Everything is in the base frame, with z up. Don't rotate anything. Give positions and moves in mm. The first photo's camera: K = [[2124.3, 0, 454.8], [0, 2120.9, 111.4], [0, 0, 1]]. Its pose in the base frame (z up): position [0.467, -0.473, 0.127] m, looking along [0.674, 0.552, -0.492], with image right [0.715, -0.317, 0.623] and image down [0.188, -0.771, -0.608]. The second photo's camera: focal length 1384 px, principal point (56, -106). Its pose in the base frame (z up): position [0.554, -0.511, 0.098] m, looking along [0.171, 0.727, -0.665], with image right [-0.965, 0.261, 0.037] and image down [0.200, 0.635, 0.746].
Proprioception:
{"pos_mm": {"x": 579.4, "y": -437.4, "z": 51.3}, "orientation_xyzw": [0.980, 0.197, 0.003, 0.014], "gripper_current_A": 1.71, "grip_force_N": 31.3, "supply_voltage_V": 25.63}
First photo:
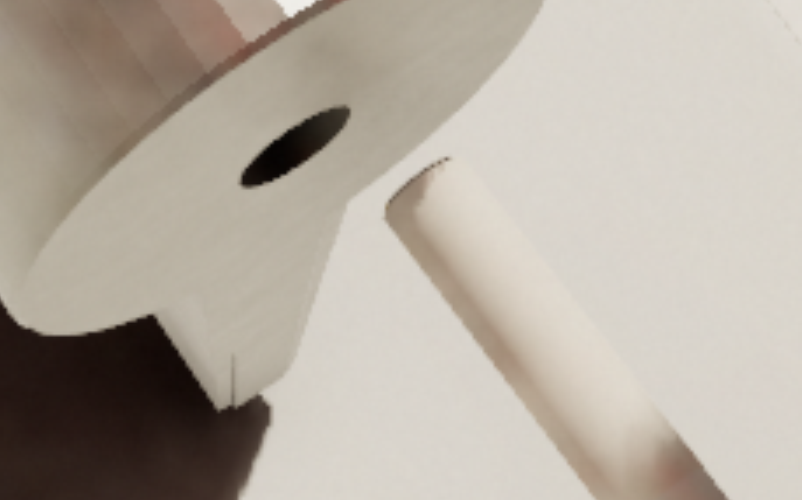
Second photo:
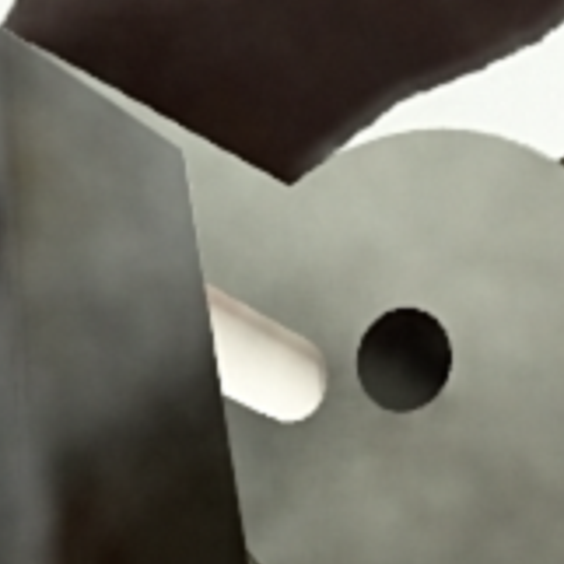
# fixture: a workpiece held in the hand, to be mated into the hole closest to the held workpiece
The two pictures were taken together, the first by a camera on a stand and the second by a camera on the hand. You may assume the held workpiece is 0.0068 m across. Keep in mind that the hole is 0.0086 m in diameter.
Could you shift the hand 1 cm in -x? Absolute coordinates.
{"x": 569.4, "y": -437.4, "z": 51.3}
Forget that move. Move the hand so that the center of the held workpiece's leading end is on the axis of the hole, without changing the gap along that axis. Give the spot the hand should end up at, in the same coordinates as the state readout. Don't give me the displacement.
{"x": 572.5, "y": -440.4, "z": 49.9}
